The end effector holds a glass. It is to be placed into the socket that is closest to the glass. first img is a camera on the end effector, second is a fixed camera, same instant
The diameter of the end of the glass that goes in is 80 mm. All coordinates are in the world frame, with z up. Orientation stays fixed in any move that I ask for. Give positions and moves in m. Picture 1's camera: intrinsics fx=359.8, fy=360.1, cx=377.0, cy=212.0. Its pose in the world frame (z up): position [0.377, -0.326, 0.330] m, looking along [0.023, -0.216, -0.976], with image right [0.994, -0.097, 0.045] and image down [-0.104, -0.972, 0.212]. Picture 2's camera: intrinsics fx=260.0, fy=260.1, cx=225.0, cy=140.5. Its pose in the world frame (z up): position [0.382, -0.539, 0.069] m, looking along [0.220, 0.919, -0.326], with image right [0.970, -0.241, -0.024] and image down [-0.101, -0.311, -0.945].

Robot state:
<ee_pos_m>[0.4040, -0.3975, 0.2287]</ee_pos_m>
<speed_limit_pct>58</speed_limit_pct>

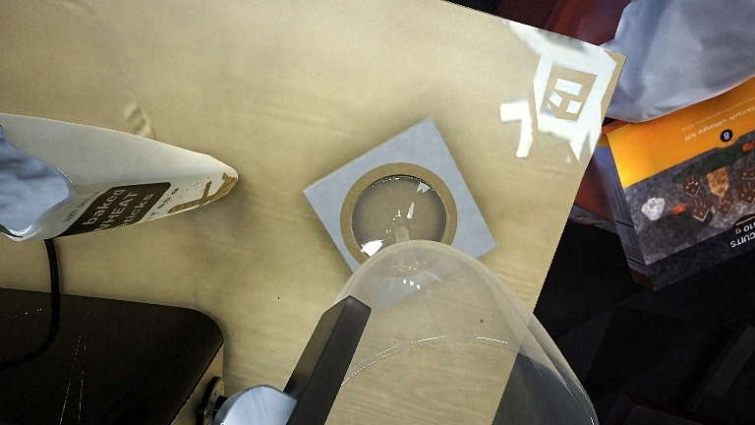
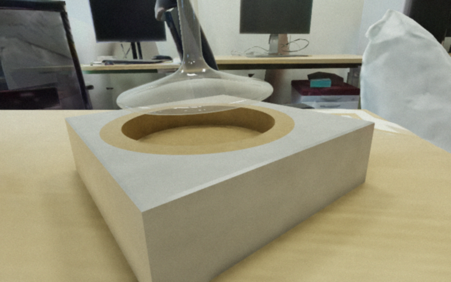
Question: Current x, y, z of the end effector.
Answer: [0.4040, -0.3975, 0.2287]
